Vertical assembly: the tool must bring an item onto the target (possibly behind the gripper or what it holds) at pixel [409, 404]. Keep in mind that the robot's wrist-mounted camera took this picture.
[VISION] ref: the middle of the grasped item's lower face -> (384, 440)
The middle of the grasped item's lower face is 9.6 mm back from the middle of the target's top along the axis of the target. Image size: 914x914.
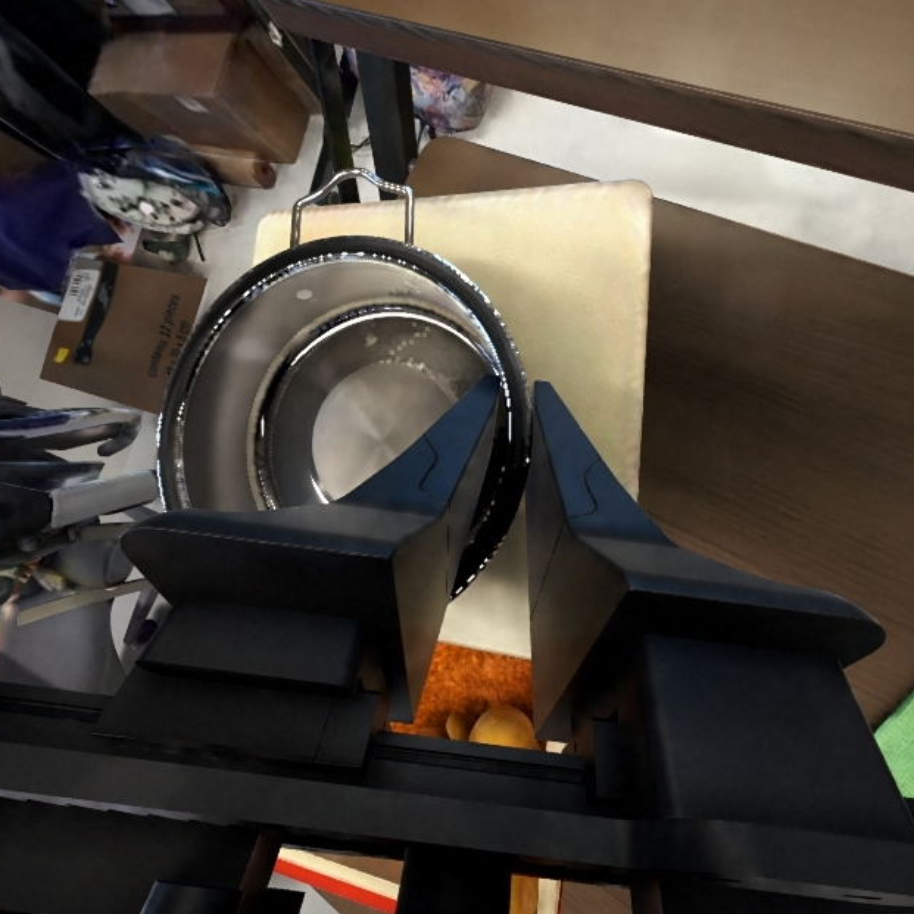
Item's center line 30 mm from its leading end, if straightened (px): (321, 429)
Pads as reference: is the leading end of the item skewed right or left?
Right
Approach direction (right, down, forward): [0.24, 0.11, 0.96]
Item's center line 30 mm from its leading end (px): (326, 430)
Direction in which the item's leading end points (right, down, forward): [0.19, 0.10, 0.98]
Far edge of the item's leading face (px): (270, 408)
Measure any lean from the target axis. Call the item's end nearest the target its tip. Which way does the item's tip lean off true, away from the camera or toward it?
Away
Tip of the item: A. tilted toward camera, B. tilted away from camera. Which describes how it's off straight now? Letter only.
B
